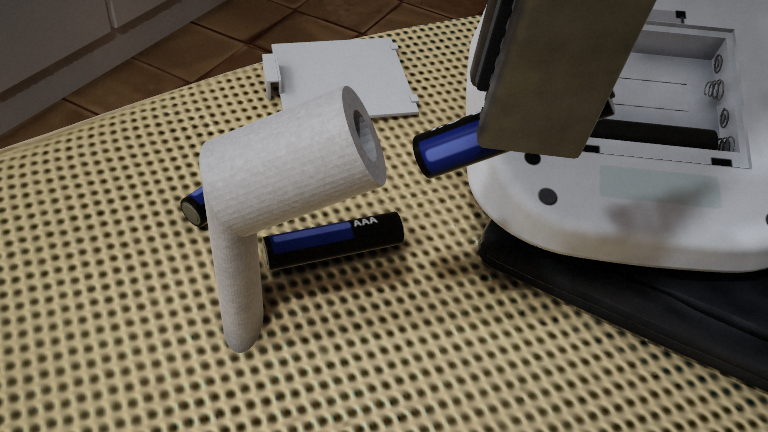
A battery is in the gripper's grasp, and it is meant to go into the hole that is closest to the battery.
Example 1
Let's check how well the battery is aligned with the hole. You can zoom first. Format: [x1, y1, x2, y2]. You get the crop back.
[290, 80, 480, 270]
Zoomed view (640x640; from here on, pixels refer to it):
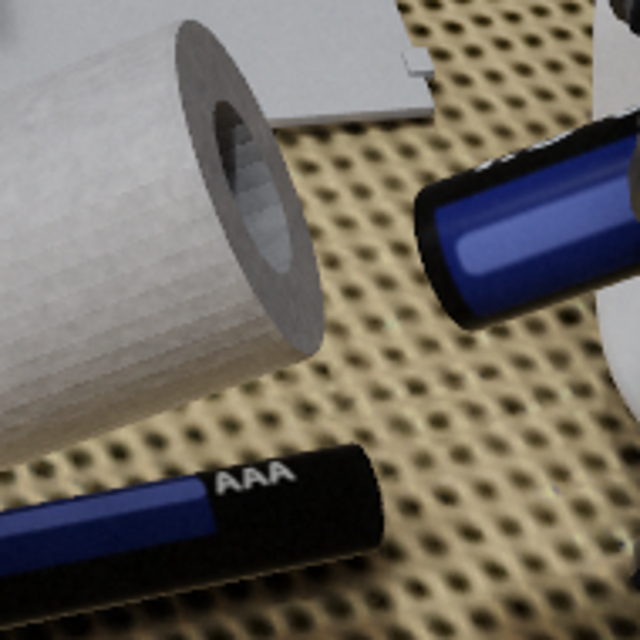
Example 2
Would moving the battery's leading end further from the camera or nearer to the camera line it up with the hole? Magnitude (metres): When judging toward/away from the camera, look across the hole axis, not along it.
0.000 m
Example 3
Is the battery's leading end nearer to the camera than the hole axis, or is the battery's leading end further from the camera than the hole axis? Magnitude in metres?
0.000 m
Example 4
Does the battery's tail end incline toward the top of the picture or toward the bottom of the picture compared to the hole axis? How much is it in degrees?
0°
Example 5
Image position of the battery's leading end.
[442, 262]
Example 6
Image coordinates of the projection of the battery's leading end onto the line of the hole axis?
[393, 132]
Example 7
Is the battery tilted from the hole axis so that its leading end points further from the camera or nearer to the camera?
Further
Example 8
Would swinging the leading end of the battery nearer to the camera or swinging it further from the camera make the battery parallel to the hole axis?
Nearer
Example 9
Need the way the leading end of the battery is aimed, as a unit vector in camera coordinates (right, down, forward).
[-0.87, 0.29, 0.40]
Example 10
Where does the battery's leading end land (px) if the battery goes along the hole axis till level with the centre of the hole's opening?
[302, 314]
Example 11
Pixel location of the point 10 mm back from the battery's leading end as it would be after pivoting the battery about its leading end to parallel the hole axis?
[580, 211]
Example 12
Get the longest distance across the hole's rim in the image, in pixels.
187 px
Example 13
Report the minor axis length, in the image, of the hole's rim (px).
44 px
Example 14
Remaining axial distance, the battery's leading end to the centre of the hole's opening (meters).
0.010 m
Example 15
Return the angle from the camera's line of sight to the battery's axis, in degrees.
71°
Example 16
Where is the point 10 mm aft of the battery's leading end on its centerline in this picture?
[576, 213]
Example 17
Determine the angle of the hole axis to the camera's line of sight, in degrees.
76°
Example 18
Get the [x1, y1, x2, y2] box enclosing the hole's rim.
[213, 99, 291, 274]
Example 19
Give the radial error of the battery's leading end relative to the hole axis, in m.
0.009 m
